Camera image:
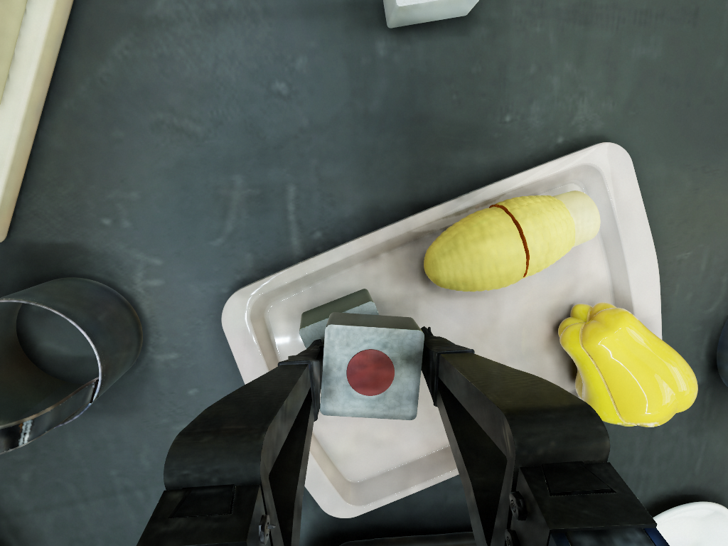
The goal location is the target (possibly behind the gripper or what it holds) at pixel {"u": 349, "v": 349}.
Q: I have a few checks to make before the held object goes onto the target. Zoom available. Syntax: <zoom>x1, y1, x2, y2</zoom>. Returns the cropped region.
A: <zoom>250, 230, 460, 440</zoom>
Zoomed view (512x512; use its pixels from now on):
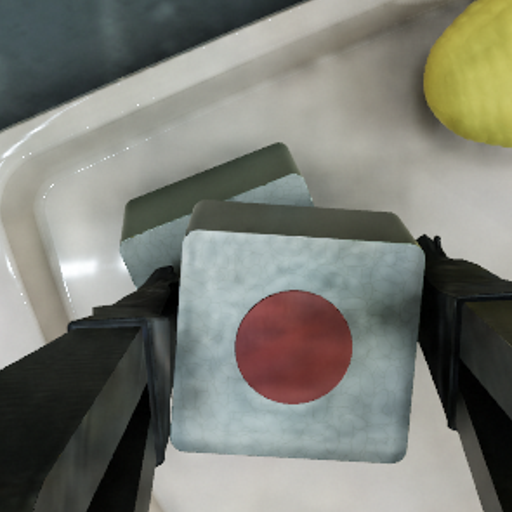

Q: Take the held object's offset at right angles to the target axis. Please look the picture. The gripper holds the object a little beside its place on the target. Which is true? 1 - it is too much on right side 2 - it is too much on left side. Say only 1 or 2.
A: 1

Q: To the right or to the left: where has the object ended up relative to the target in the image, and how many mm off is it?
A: To the right, 8.0 mm

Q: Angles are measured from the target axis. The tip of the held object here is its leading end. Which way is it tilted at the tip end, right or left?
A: right

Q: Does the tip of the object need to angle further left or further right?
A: Further left

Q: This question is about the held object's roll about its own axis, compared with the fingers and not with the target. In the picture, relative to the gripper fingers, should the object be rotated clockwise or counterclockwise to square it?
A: It should be rotated counterclockwise.

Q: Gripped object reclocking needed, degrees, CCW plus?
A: +7°

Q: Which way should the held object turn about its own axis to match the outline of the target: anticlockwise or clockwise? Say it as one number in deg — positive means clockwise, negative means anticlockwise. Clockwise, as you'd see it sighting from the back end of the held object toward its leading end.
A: -25

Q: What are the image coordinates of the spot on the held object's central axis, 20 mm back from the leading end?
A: x=296, y=345

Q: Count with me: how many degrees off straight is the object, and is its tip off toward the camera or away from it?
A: 9 degrees, away from the camera.

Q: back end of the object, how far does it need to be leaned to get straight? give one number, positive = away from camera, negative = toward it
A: +9°

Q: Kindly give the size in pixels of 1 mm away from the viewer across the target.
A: 4.8

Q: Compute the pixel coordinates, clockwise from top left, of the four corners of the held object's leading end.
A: x=193, y=197, x=402, y=212, x=384, y=401, x=181, y=389

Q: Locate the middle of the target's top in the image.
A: x=242, y=290

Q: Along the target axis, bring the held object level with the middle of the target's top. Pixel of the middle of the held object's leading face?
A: x=284, y=282

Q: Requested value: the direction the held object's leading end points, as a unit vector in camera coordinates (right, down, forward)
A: [-0.03, -0.11, 0.99]

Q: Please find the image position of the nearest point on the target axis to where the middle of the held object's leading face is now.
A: x=246, y=309

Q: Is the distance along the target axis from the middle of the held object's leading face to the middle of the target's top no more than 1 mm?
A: no
